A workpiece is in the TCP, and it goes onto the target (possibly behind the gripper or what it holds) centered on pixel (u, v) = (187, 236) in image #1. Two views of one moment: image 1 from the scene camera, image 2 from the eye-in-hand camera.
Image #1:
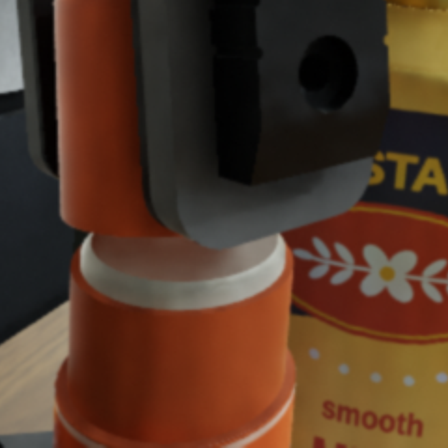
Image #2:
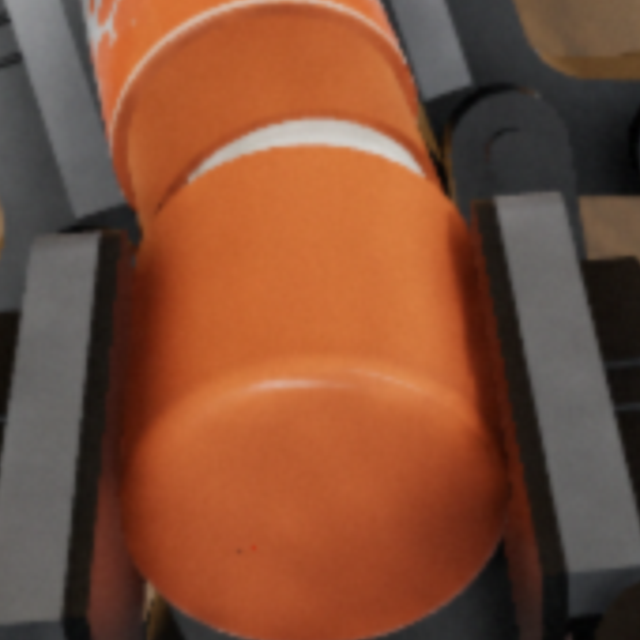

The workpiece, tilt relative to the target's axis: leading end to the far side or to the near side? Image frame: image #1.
Near side

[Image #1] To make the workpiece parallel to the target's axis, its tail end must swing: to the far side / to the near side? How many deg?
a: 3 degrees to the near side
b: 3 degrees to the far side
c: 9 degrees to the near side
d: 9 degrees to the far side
c

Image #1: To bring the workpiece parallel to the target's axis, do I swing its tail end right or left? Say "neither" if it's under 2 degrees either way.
Right

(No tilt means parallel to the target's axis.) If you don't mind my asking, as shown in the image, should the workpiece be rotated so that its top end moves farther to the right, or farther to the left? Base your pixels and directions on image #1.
Its top end should move 5° farther to the right.

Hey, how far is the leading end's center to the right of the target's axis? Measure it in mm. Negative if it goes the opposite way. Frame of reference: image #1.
0.0
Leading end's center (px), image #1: x=189, y=201
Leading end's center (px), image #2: x=306, y=281
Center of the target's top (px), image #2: x=306, y=253
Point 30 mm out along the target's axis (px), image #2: x=396, y=530
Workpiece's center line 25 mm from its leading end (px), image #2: x=316, y=525
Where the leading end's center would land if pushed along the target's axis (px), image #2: x=297, y=251
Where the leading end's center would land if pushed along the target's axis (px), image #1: x=187, y=232
